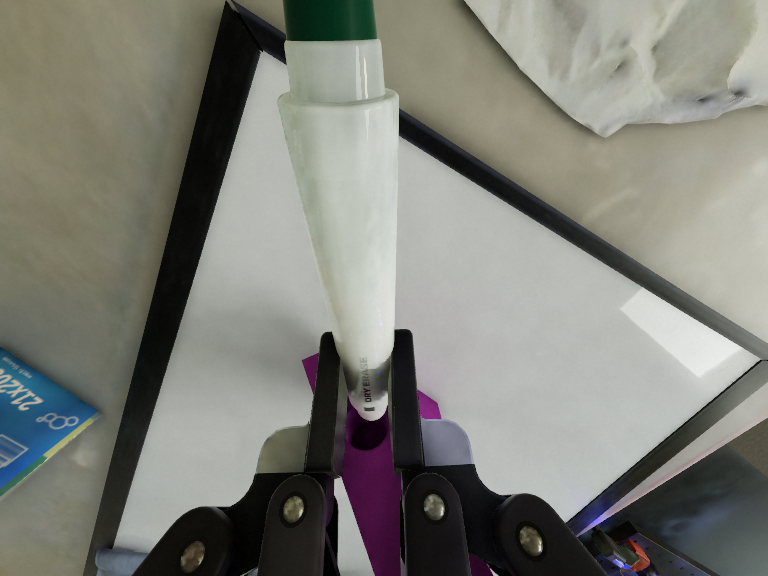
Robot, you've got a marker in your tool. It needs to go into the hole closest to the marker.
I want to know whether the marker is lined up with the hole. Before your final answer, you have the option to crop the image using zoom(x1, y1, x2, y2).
zoom(280, 300, 470, 490)
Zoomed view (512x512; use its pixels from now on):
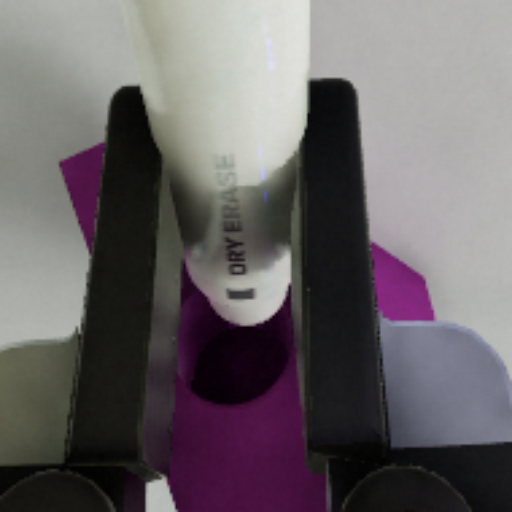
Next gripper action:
Move the marker 4.2 mm to the left and 6.4 mm toward the viewer. Then guide it straight in.
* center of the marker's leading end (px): (247, 284)
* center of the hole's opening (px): (231, 336)
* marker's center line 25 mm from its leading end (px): (239, 212)
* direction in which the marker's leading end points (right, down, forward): [0.01, 0.71, 0.70]
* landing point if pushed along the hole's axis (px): (248, 288)
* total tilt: 3°
